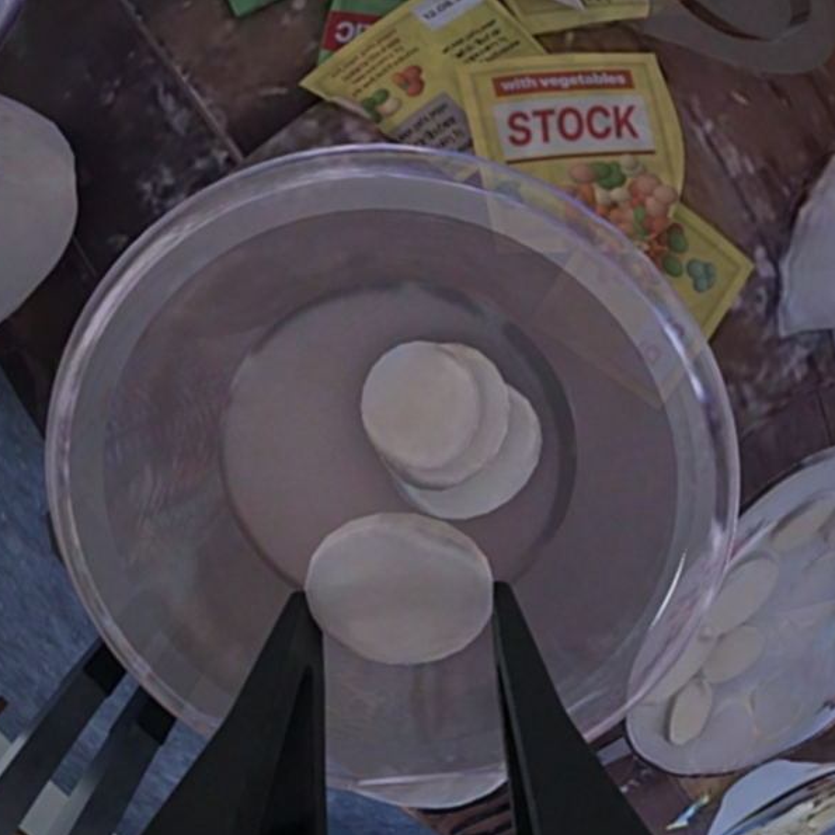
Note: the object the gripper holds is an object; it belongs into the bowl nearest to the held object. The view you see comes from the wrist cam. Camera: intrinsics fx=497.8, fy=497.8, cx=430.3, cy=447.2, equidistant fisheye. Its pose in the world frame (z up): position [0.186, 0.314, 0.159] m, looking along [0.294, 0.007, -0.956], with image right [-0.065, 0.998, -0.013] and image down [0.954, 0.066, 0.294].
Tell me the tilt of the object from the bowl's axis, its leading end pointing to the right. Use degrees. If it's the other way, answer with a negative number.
-3

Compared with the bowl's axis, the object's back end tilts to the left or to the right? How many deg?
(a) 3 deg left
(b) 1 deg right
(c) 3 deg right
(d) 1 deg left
c

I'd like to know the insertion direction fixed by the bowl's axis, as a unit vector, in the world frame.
[0.00, 0.00, -1.00]

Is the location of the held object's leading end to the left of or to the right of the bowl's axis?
Right

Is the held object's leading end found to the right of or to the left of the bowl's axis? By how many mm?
Right, 7.6 mm

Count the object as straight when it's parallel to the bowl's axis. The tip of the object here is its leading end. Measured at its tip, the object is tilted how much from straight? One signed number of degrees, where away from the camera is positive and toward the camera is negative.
-9°

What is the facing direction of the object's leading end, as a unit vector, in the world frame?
[-0.16, -0.03, -0.99]

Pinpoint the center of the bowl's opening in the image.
(368, 570)

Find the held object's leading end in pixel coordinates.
(400, 588)

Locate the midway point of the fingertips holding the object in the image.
(401, 599)

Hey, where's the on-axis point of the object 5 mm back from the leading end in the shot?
(399, 604)

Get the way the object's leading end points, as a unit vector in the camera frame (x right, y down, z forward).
[0.00, -0.45, 0.90]

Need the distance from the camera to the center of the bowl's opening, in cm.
11.3 cm

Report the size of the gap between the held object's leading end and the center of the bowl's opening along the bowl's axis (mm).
5.4 mm

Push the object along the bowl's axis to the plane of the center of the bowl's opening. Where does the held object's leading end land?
(401, 575)

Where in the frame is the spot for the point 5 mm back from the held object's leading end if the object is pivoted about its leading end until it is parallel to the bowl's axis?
(398, 601)
